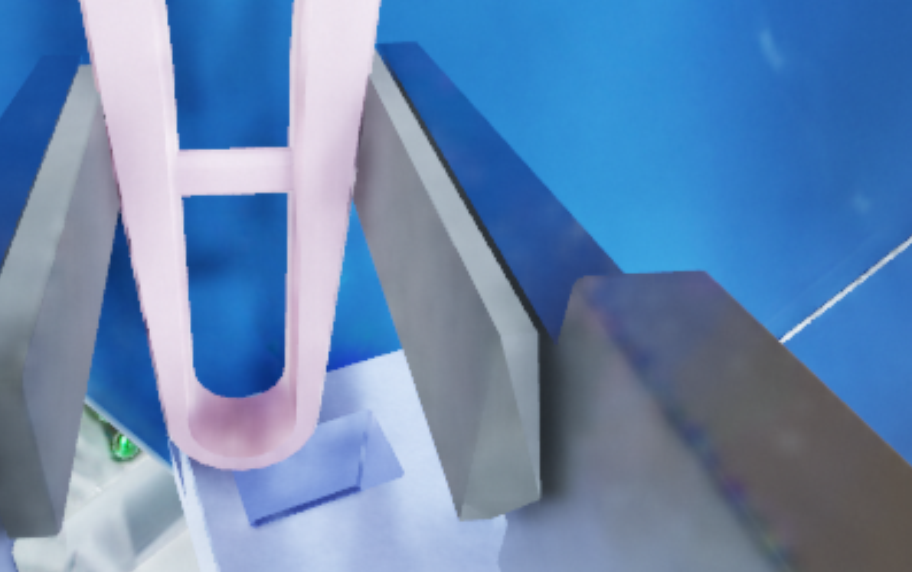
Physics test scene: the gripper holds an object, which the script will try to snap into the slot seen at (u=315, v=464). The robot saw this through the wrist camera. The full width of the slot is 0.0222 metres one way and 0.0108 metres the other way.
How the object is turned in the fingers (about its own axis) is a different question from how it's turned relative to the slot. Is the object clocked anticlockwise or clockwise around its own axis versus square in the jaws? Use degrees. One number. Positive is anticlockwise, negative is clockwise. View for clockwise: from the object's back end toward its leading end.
-1

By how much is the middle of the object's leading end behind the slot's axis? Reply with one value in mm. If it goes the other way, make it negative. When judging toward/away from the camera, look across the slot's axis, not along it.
1.6

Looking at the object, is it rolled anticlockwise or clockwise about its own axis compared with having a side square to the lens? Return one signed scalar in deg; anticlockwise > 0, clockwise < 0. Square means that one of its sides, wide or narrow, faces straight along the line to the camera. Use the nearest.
1
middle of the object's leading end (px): [242, 441]
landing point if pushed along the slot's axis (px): [242, 450]
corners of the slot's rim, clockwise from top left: [226, 453], [370, 407], [406, 475], [251, 529]

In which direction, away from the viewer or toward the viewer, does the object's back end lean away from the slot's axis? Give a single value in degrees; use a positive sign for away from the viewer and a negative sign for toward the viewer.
9

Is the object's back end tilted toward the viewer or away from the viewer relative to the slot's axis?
away

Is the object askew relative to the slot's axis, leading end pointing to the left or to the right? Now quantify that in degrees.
0°
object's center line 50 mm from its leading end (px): [233, 118]
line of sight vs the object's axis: 38°

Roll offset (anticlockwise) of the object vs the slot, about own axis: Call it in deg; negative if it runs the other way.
-16

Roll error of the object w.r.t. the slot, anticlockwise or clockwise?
clockwise
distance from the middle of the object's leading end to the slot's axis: 10.2 mm
